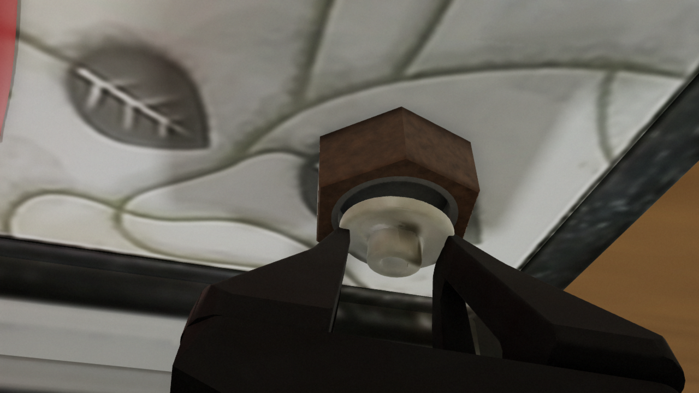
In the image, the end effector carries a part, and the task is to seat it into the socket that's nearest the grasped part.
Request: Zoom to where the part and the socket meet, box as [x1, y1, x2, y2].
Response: [250, 70, 490, 310]
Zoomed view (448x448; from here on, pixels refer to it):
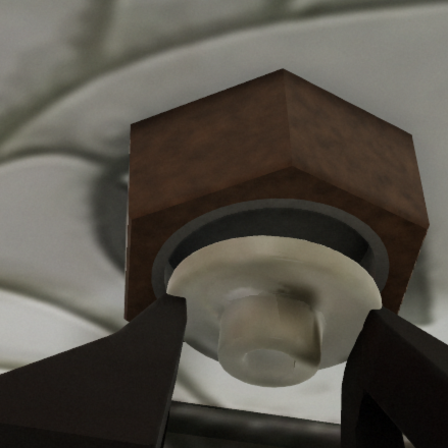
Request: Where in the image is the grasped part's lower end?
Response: [273, 295]
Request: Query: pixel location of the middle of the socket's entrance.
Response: [269, 277]
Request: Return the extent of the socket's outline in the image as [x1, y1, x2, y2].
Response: [164, 207, 376, 337]
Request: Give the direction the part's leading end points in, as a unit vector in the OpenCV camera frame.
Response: [0.11, -0.80, 0.59]
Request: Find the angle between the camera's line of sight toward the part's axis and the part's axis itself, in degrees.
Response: 56.0
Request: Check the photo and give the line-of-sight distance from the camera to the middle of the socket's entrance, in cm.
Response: 17.2 cm
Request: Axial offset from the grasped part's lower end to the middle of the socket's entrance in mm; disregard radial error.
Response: 6.8 mm
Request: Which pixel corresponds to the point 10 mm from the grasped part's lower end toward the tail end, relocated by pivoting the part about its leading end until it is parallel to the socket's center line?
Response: [278, 354]
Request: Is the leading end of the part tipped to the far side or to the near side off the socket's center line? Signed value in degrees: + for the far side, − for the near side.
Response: -2.3
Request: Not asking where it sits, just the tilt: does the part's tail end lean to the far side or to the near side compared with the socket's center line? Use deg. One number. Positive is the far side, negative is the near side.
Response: 2.3
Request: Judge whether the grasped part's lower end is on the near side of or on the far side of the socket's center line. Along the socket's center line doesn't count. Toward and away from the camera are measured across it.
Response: near side
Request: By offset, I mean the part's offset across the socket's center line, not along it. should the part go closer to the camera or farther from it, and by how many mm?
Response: farther from the camera, 4.5 mm
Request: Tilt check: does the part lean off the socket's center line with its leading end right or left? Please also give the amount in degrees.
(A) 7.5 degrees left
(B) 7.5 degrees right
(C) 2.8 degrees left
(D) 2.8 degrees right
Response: B
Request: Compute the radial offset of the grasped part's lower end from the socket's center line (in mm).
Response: 4.6
